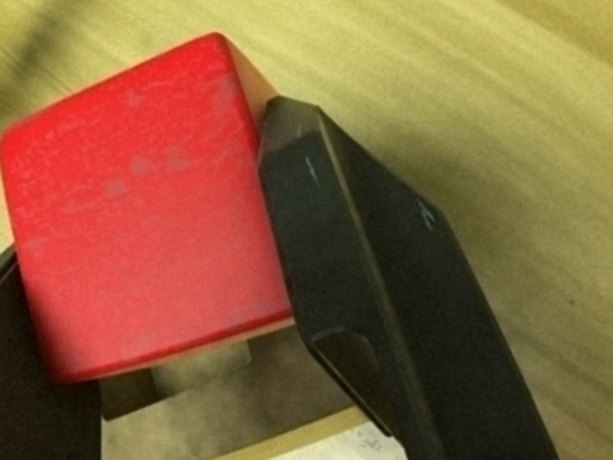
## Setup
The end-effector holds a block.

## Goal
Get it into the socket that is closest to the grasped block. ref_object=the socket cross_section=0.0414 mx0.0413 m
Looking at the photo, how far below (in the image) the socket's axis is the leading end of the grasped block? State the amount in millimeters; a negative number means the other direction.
-18.9
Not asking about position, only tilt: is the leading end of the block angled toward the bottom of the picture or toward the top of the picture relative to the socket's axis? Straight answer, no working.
up
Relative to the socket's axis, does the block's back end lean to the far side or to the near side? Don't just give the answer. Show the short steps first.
Leading end at [226, 235]
30 mm back along its center line: [159, 218]
If it were straight, that would be at [124, 192]
The difference has a component of 36.4 px to the near side
At about 4.87 px/mm, that's 36.4 / 4.87 = 7.5 mm
Its back end leans asin(7.5 / 30) = 14° that way, so its leading end points to the far side
So: near side
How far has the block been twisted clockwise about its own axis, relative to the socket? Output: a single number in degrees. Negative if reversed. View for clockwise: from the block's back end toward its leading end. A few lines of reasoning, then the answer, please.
Across its leading end, its midline runs from [197, 139] to [257, 336]
Matched to the socket, that would run from [189, 143] to [267, 332]
So it's rolled about 6° clockwise
So: 6
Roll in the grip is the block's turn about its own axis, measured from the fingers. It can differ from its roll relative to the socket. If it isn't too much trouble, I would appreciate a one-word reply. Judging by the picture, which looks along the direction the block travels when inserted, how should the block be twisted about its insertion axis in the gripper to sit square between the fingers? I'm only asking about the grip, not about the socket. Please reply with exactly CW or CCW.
CCW
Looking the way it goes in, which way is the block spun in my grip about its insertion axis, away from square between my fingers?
Clockwise
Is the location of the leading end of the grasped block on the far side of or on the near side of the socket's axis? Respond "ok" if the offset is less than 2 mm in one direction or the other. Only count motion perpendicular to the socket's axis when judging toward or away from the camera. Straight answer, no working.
near side
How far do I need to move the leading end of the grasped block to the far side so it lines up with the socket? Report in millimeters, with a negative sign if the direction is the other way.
22.2
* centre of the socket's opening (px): [149, 308]
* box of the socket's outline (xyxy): [69, 187, 253, 423]
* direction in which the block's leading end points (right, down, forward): [0.30, 0.21, 0.93]
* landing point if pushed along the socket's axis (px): [255, 246]
